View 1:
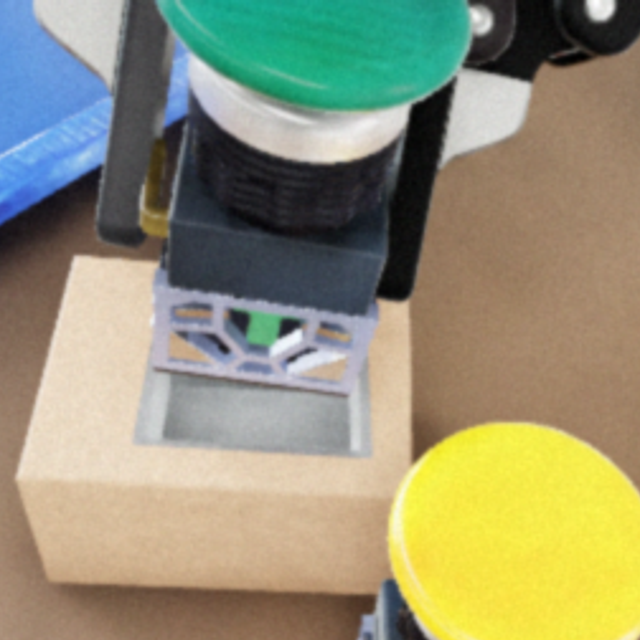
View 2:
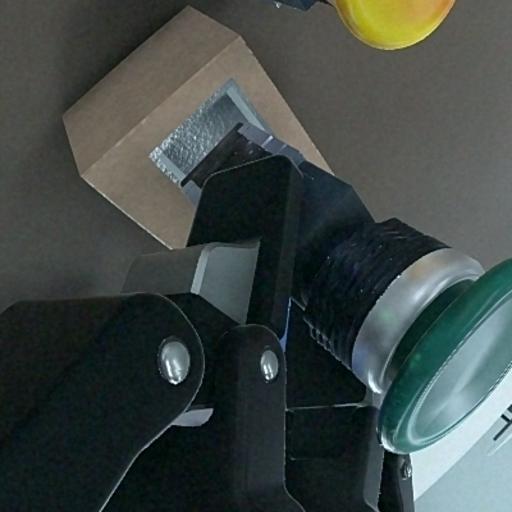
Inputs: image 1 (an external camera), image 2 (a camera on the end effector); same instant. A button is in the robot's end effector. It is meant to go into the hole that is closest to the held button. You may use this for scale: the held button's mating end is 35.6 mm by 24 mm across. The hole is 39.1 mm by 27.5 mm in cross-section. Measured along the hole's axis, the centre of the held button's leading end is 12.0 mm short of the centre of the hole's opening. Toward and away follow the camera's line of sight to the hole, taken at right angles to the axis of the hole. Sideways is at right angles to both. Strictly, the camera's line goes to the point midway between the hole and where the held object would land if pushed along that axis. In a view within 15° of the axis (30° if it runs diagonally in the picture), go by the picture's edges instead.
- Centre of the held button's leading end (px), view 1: [258, 336]
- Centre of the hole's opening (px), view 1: [260, 386]
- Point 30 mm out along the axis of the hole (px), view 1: [262, 277]
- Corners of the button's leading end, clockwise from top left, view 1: [169, 274], [354, 303], [349, 400], [151, 372]
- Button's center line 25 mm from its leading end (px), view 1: [275, 249]
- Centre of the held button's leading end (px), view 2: [244, 191]
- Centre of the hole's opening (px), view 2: [230, 163]
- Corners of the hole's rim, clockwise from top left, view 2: [154, 155], [232, 86], [294, 169], [230, 227]
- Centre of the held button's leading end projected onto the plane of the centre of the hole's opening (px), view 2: [225, 170]
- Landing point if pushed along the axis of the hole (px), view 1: [257, 377]

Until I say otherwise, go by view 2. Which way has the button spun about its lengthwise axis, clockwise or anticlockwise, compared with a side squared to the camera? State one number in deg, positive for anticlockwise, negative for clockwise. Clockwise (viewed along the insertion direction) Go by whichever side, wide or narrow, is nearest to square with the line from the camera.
-6.1

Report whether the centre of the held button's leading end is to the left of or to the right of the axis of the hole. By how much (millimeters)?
2.3 mm left

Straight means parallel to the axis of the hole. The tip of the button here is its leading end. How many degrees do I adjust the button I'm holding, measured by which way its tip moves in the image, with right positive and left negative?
5.4°

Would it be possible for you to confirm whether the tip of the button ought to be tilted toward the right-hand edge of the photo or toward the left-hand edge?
It ought to be tilted toward the right-hand edge.

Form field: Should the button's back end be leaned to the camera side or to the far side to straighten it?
The back end should be leaned 5.9° to the far side.

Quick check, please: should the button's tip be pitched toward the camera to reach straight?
Yes
